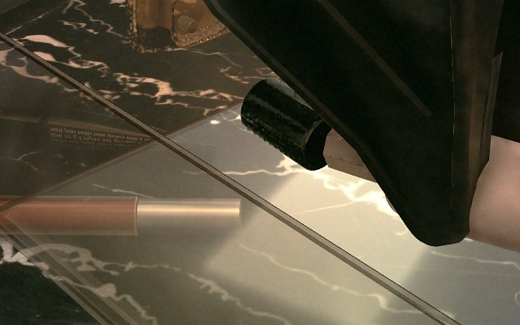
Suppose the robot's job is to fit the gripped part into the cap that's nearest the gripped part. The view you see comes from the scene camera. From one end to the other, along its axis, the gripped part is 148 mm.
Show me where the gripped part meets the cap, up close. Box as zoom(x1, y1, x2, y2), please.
zoom(250, 90, 380, 220)
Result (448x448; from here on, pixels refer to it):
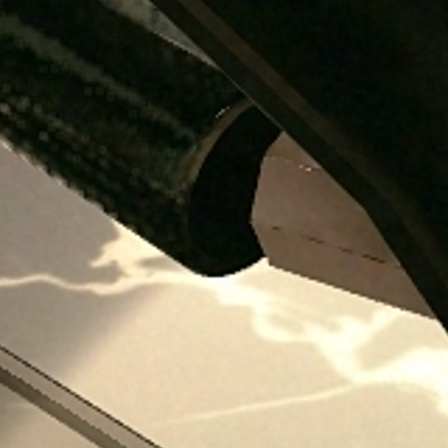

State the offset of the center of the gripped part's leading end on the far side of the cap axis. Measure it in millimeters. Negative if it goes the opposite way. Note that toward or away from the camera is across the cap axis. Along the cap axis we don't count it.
-0.9

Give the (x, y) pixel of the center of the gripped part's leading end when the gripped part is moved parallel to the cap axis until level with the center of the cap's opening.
[259, 160]

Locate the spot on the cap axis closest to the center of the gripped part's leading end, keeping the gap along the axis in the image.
[301, 207]

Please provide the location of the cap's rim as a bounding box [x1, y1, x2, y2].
[187, 92, 320, 262]

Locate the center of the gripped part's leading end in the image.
[305, 188]

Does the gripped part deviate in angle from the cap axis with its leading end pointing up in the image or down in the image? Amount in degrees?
12° down

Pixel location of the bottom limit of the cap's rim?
[205, 260]

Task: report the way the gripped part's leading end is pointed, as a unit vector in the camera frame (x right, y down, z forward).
[-0.73, -0.25, 0.64]

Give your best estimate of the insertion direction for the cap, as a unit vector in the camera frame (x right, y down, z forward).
[-0.67, -0.44, 0.60]

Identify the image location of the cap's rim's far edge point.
[300, 206]
